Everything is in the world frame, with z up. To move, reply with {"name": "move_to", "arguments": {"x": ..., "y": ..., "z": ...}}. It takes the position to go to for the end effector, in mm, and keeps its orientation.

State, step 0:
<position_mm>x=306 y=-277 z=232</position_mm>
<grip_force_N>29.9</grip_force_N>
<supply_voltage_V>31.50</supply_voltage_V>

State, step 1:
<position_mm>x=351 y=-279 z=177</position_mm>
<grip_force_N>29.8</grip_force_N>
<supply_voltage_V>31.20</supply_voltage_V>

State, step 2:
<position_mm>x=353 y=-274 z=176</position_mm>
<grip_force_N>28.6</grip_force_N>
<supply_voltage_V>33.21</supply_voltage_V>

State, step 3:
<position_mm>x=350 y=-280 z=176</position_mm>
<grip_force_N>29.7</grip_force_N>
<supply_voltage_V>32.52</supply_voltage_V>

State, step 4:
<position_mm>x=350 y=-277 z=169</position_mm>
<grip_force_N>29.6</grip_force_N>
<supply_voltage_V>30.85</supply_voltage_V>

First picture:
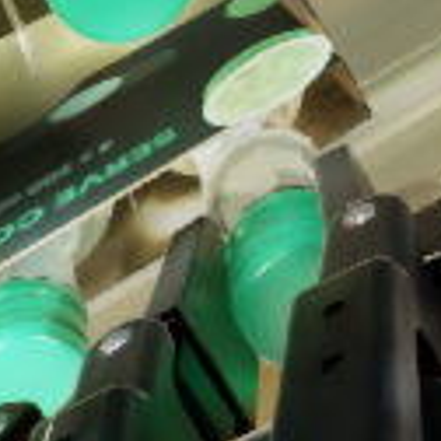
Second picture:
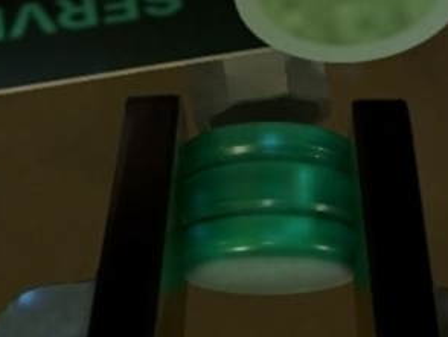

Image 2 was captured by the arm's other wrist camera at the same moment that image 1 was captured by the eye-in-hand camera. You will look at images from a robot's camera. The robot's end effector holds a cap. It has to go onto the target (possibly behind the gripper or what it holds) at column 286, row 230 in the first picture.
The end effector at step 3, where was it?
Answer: x=350 y=-280 z=176
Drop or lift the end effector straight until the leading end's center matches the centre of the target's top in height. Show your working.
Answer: Now at x=350 y=-277 z=169
Move by x=0 y=0 z=-5
x: 350 + 0 = 350
y: -277 + 0 = -277
z: 169 - 5 = 164
Answer: {"name": "move_to", "arguments": {"x": 350, "y": -277, "z": 164}}
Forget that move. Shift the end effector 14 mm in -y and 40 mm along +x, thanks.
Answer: {"name": "move_to", "arguments": {"x": 390, "y": -291, "z": 169}}
